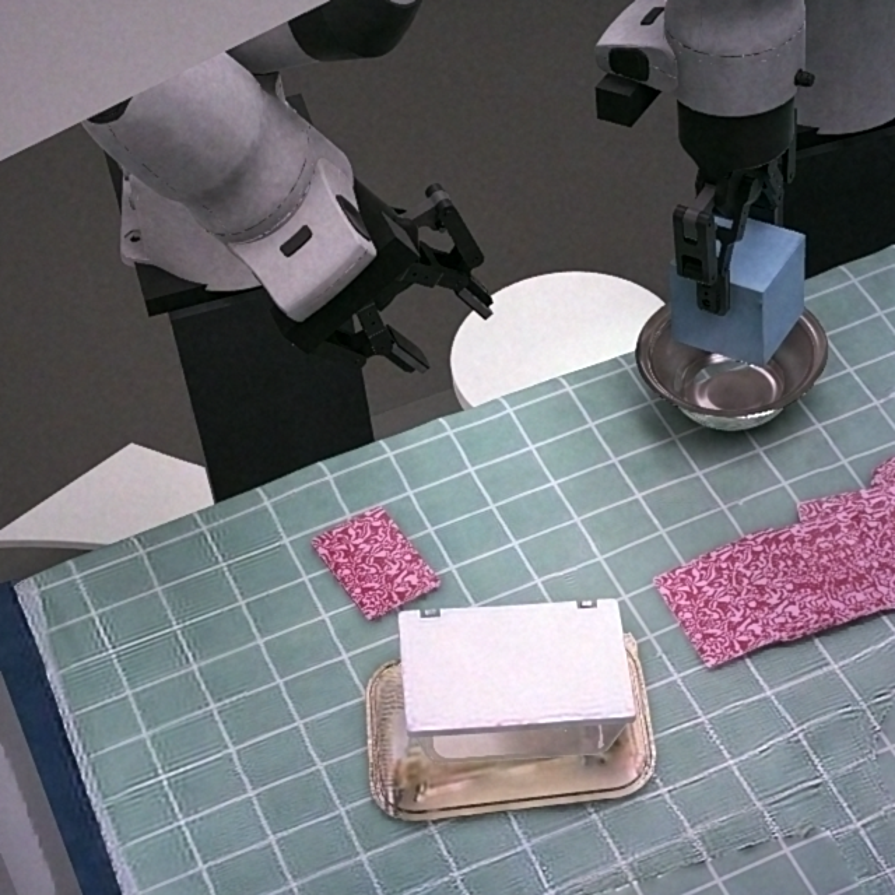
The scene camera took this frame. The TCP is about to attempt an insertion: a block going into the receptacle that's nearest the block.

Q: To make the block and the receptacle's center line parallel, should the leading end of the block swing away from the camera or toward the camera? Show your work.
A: Leading end at (738, 325)
50 mm back along its center line: (738, 270)
If it were straight, that would be at (737, 272)
The difference has a component of 2.6 px away from the camera
At about 0.99 px/mm, that's 2.6 / 0.99 = 2.6 mm
Its top leans asin(2.6 / 50) = 3° that way, so its leading end points toward the camera
So: away
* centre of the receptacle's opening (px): (731, 349)
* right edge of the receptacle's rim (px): (825, 347)
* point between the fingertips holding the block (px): (737, 278)
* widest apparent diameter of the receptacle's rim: 187 px
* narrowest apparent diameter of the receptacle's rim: 128 px
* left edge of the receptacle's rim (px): (638, 351)
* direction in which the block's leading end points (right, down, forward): [0.08, 0.72, 0.69]
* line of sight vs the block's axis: 49°
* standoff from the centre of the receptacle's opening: 25.8 mm
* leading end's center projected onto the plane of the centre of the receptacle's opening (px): (738, 351)
